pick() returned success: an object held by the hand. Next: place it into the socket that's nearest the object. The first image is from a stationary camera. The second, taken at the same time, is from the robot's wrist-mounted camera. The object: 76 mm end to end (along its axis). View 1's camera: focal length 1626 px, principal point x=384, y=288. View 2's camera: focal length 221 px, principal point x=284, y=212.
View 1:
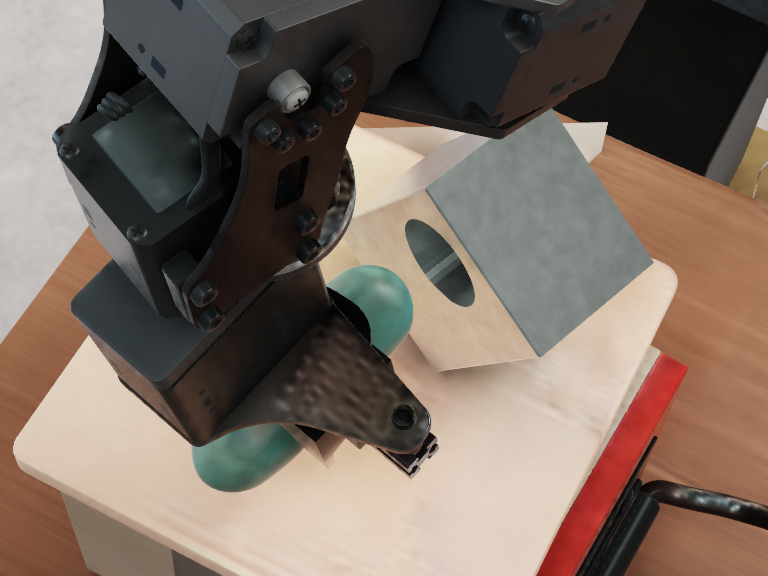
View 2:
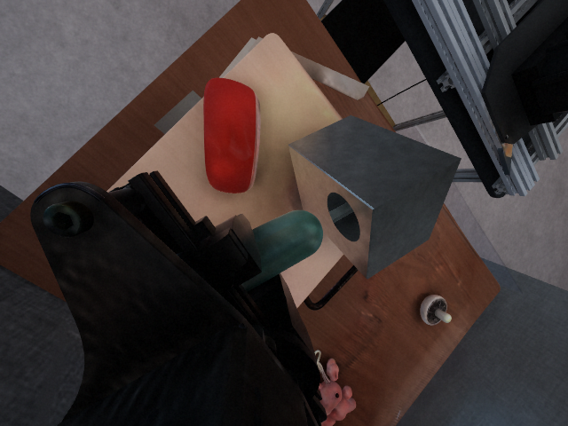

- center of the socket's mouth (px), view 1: x=439, y=263
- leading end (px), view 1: x=399, y=277
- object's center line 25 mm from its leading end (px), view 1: x=335, y=342
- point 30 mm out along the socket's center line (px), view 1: x=358, y=326
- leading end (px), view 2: x=320, y=222
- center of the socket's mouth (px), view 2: x=342, y=217
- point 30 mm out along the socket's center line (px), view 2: x=290, y=247
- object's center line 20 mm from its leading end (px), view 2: x=283, y=242
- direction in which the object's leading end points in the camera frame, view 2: [0.88, -0.48, -0.03]
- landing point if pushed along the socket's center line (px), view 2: x=340, y=211
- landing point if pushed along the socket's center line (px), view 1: x=430, y=253
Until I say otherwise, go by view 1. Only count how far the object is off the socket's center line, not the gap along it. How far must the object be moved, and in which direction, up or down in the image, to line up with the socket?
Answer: 3.7 mm down
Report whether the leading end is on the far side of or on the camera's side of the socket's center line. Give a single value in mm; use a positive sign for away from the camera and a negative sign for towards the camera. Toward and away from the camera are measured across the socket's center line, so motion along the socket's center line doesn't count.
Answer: 0.8
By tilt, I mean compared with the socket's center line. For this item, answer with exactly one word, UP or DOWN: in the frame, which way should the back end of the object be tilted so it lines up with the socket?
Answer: UP
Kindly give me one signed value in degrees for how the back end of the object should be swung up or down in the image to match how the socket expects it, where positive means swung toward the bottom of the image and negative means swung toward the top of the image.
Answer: -7.9°
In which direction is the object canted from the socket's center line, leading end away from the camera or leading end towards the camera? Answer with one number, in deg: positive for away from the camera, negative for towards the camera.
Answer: -9.8
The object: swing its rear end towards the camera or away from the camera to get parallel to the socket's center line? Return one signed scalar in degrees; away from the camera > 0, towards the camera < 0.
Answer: -9.8
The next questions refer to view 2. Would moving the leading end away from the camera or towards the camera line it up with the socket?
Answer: away
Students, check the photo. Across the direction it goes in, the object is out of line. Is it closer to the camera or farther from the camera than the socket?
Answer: Closer
